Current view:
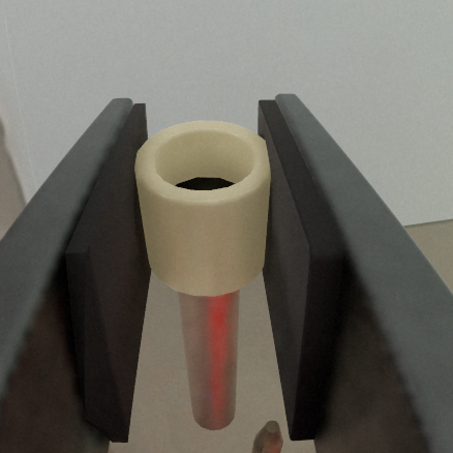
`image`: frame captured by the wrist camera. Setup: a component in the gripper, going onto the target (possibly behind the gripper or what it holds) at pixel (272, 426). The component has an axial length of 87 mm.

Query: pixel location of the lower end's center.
(213, 411)
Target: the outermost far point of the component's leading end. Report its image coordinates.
(216, 392)
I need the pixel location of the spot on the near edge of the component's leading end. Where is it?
(211, 430)
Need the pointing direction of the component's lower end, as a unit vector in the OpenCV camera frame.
[-0.01, 0.70, 0.72]
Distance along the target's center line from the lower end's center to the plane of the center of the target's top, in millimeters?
1.3 mm
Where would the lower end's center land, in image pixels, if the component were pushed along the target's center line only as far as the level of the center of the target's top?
(213, 413)
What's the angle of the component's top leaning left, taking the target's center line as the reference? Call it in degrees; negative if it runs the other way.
1
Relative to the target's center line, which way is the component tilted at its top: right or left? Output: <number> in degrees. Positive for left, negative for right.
1
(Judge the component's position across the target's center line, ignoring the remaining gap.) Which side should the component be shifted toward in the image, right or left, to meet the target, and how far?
Right, 16.9 mm
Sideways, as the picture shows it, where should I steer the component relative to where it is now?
Further right
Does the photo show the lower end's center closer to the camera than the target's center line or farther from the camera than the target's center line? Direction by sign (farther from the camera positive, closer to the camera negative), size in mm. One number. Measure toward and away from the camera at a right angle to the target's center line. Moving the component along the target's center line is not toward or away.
2.2
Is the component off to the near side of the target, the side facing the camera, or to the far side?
far
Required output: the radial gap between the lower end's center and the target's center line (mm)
17.0 mm
